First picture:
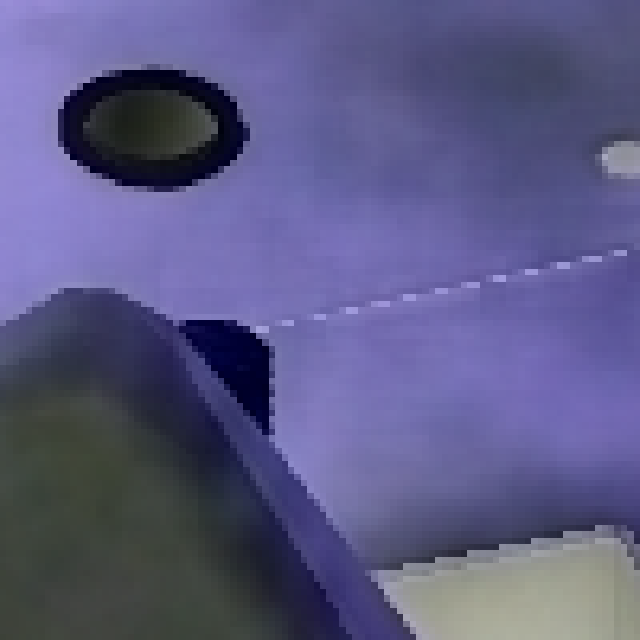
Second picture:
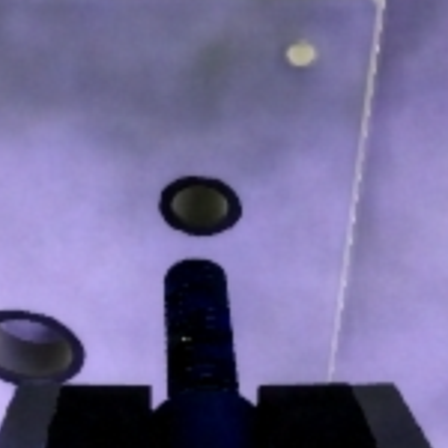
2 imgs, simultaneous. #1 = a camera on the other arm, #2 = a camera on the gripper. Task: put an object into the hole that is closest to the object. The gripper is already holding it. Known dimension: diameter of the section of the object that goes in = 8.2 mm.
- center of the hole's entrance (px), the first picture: (151, 129)
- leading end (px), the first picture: (209, 350)
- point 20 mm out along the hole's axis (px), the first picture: (131, 393)
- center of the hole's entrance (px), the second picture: (199, 207)
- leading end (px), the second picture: (194, 276)
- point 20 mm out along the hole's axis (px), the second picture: (195, 315)
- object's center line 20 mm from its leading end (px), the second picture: (203, 423)
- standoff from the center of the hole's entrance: 18.1 mm
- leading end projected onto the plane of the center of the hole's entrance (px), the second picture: (198, 181)
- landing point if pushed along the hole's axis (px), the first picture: (223, 111)
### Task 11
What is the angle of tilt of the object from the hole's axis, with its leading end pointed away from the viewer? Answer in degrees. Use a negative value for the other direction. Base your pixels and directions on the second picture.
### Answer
0
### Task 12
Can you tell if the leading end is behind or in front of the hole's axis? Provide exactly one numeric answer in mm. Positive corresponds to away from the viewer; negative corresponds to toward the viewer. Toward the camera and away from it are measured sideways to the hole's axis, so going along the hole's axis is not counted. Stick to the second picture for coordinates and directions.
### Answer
-5.3
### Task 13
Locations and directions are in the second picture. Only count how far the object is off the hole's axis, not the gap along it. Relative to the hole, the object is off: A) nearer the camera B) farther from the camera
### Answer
A
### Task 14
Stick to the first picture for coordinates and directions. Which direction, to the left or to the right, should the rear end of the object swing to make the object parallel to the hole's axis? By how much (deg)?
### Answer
left, 2°
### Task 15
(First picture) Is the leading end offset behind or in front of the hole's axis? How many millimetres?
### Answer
in front, 2.3 mm
